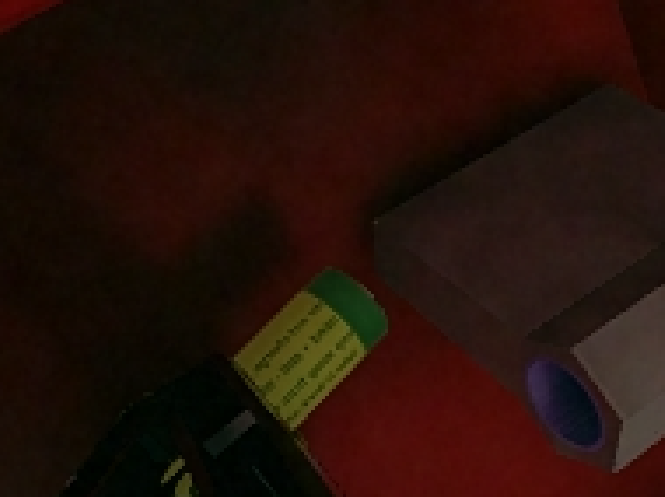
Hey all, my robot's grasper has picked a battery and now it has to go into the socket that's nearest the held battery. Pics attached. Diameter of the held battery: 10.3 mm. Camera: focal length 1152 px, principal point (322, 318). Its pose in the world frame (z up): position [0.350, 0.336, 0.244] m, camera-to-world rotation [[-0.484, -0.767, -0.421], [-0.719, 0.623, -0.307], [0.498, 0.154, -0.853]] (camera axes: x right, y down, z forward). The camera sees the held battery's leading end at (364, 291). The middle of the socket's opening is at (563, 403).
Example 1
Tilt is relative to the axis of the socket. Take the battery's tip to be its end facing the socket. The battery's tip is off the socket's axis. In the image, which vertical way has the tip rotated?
Up
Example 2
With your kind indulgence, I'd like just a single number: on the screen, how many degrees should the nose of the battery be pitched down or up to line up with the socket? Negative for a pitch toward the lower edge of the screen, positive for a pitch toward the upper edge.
-12.8°
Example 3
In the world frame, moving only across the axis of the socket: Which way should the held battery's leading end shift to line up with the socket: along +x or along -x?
-x
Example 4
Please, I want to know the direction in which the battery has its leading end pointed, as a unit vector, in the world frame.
[0.11, -0.99, 0.04]
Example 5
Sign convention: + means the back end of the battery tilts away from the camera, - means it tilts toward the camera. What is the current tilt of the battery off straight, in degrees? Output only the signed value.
+10.1
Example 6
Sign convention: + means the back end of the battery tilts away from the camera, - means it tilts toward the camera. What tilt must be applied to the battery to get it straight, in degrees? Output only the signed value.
-10.1
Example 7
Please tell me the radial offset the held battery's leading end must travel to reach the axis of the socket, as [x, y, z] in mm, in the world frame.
[-18.5, 3.2, 14.0]
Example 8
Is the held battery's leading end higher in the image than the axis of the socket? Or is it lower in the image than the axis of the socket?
higher
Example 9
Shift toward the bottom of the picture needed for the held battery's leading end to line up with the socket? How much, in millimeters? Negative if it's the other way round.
23.2
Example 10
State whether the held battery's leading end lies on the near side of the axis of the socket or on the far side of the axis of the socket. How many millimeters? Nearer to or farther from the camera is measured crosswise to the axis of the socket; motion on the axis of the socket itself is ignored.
far side, 3.3 mm
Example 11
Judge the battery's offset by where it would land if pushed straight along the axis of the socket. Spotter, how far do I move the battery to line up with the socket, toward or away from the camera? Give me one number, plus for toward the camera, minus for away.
+3.3 mm
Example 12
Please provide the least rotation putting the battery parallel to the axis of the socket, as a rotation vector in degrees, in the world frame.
[3, 0, -16]
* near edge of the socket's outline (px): (587, 393)
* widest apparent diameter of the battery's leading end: 89 px
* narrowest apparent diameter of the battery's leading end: 23 px
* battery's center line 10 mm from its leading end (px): (304, 352)
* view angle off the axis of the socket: 60.5°
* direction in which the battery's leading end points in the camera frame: [0.68, -0.69, 0.22]
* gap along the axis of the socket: 11.4 mm
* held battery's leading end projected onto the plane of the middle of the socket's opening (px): (439, 245)
